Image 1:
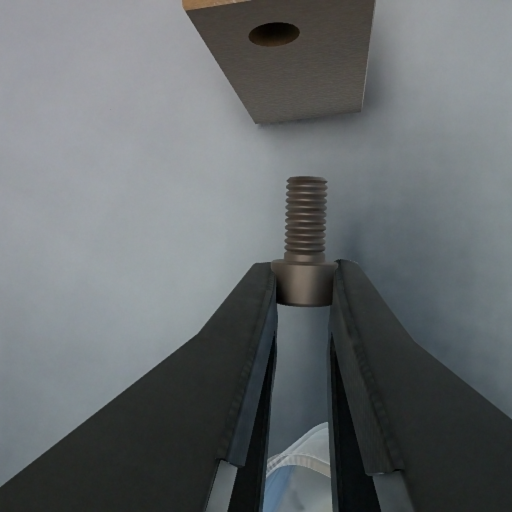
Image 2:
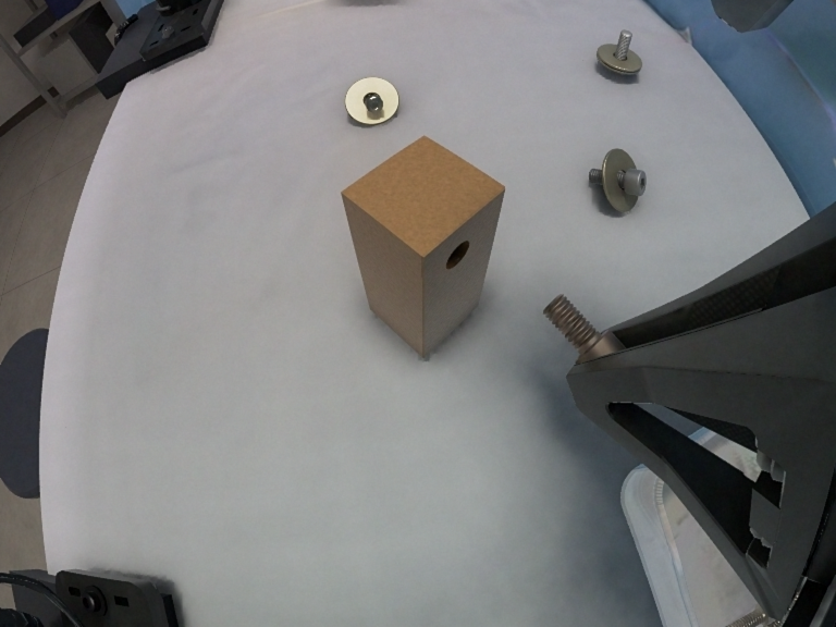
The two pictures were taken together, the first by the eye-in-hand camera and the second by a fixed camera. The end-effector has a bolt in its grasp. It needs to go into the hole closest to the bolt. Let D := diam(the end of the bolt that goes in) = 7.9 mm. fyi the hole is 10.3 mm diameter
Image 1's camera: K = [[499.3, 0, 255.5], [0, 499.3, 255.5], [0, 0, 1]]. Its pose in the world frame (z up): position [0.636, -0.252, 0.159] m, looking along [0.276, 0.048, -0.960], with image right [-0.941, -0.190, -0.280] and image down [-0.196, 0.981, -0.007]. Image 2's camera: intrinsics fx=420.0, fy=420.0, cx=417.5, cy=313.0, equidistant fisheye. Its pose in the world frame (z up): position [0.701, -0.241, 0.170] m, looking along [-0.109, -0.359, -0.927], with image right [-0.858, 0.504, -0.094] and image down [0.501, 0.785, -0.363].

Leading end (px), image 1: (307, 177)
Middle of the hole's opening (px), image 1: (274, 35)
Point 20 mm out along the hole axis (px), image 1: (280, 133)
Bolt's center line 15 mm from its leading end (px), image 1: (304, 256)
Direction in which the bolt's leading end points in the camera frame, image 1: [0.02, -1.00, -0.07]
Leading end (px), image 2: (551, 302)
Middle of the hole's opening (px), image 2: (457, 255)
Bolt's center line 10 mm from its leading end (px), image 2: (576, 329)
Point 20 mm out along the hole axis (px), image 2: (510, 297)
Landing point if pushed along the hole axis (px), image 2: (469, 238)
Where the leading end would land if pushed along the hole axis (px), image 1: (296, 23)
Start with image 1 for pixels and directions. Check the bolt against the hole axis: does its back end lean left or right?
Left
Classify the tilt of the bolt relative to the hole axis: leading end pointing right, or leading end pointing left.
Right
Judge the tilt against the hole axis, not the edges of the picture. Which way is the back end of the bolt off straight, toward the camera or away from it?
Away from the camera, by 5°.
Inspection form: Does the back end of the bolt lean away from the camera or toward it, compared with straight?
The back end leans 5° away from the camera.
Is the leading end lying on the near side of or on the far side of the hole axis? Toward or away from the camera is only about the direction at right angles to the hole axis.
Near side
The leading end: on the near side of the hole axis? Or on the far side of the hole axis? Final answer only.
Near side
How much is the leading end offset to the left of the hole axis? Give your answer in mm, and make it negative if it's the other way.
-4.6
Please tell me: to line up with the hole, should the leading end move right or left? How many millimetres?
Left, 4.6 mm
